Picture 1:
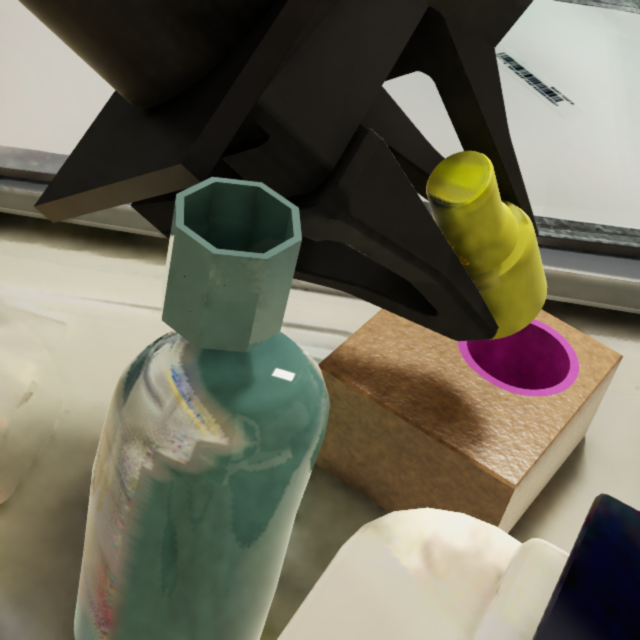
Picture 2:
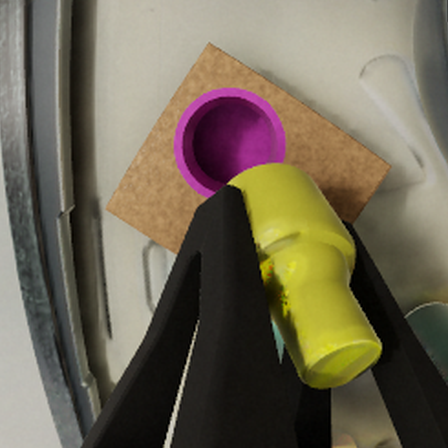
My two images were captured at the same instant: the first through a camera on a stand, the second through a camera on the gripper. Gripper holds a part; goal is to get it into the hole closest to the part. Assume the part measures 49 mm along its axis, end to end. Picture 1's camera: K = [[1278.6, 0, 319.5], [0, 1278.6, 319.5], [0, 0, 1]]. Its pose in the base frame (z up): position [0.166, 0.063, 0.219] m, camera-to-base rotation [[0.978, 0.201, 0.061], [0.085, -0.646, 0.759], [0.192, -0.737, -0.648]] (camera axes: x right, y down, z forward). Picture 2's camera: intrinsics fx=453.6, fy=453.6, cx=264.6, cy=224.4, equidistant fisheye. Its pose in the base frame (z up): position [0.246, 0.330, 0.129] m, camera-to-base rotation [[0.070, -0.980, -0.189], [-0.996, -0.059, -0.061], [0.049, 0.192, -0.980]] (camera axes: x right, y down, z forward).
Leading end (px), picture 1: (491, 296)
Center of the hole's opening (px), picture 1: (518, 352)
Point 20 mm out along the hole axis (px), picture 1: (540, 298)
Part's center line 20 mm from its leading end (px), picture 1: (478, 250)
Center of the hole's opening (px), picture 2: (228, 145)
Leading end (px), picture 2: (264, 211)
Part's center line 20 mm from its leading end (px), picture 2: (290, 263)
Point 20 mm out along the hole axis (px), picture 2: (226, 146)
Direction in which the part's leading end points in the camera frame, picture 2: [-0.29, -0.59, 0.76]
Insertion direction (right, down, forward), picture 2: [-0.05, -0.19, 0.98]
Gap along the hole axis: 0.0258 m
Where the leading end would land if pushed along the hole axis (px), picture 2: (260, 197)
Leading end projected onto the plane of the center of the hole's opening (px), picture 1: (465, 366)
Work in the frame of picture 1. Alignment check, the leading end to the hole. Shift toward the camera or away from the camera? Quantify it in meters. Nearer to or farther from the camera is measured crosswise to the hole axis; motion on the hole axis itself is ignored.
0.0143 m away
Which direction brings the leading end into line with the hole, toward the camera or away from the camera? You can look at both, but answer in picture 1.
Away
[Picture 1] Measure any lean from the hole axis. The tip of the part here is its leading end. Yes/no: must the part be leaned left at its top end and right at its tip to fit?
no
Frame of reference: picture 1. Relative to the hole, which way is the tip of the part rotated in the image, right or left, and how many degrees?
Right, 19 degrees
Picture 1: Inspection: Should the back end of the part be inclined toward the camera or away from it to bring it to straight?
The back end should be inclined 23° away from the camera.
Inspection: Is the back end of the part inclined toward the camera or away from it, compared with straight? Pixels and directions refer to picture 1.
The back end is inclined 23° toward the camera.
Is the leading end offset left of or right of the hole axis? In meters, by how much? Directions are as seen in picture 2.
0.0096 m right
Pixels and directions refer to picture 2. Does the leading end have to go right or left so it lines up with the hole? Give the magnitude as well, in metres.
0.0096 m left
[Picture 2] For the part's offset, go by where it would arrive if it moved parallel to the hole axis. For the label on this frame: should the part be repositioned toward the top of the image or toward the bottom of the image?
Top
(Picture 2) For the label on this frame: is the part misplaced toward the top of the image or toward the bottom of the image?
Bottom
